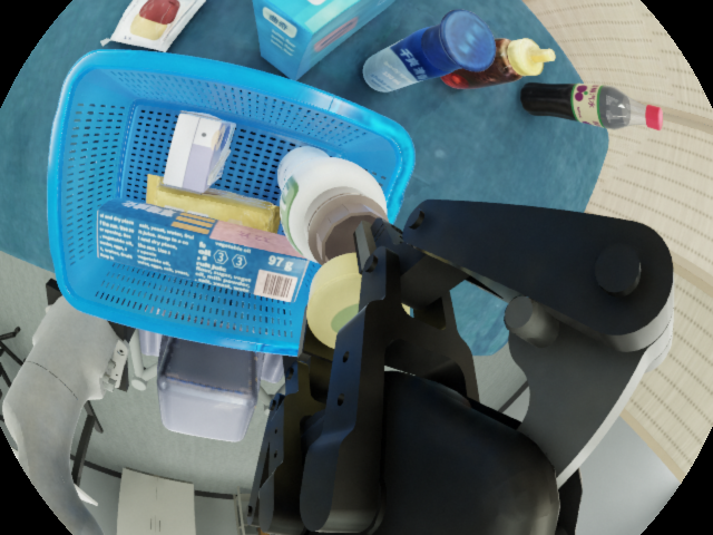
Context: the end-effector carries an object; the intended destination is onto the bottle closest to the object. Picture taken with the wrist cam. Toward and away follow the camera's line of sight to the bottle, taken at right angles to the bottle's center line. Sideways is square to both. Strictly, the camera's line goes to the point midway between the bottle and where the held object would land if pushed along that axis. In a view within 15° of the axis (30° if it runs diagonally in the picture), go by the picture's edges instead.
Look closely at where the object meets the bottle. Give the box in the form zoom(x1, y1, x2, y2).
zoom(240, 180, 460, 400)
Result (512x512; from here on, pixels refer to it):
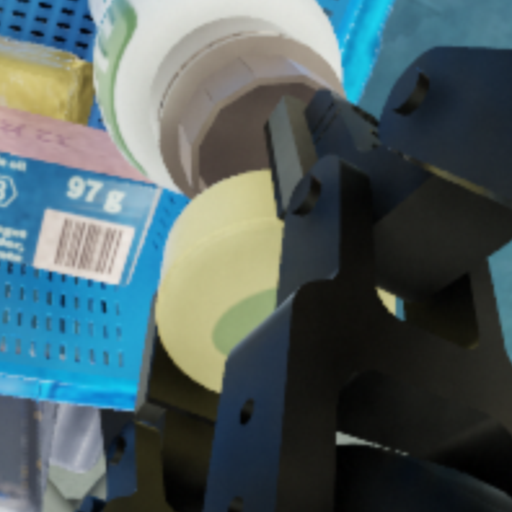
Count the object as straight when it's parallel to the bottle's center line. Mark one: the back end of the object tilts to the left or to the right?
left
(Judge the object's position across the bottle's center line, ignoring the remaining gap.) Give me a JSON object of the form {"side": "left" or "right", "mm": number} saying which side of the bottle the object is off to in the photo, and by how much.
{"side": "left", "mm": 10.9}
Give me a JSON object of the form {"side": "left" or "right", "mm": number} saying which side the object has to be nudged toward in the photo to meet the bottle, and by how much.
{"side": "right", "mm": 10.9}
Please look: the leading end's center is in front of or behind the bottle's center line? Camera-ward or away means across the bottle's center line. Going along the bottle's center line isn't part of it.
behind
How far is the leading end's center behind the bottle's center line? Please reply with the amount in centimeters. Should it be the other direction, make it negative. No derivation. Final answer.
1.19
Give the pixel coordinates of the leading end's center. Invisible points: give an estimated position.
[271, 262]
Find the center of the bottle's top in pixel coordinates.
[277, 160]
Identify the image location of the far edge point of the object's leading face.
[314, 331]
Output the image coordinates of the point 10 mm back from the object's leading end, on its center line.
[274, 295]
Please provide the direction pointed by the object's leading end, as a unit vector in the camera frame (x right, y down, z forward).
[-0.06, -0.50, 0.86]
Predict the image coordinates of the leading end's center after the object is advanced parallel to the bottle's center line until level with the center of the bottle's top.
[256, 233]
